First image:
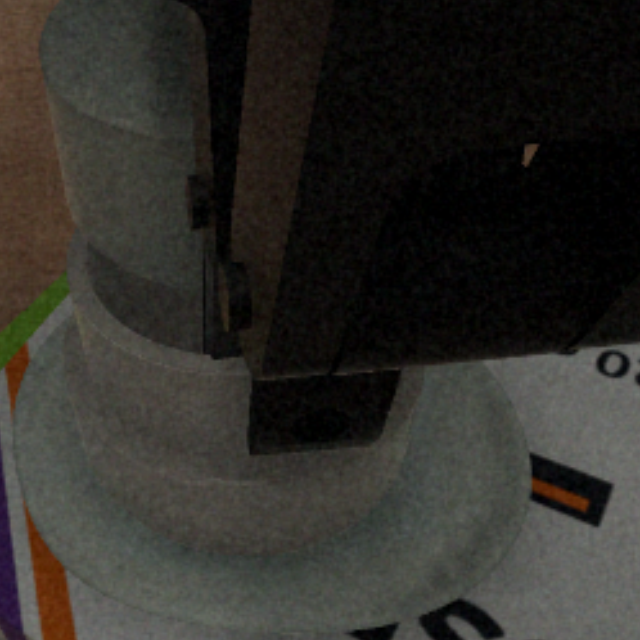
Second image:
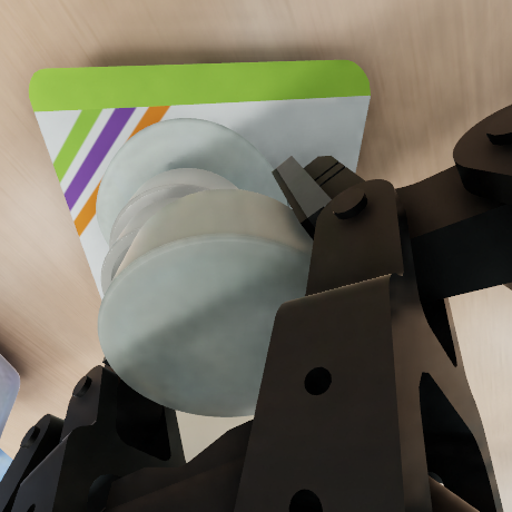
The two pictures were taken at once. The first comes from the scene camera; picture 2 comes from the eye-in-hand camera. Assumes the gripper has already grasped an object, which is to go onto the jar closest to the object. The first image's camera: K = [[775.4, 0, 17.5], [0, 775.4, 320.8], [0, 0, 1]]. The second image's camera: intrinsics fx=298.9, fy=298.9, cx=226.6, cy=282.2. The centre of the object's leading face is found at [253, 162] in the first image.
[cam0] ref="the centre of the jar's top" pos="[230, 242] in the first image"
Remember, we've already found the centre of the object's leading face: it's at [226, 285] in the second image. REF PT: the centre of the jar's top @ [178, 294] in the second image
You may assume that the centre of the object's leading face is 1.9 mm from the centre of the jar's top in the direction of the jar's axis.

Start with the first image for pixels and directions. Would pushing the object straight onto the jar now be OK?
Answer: Not yet. Move the object 3.1 mm to the left and 14.3 mm toward the viewer. Then push it straight on.
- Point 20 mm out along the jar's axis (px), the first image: [227, 111]
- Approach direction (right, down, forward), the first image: [0.21, 0.67, 0.71]
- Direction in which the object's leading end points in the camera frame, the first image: [0.19, 0.67, 0.71]
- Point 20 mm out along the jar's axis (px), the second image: [165, 345]
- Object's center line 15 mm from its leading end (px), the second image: [226, 323]
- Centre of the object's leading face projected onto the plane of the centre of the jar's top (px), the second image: [226, 281]
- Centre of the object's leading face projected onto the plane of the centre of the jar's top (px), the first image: [253, 173]
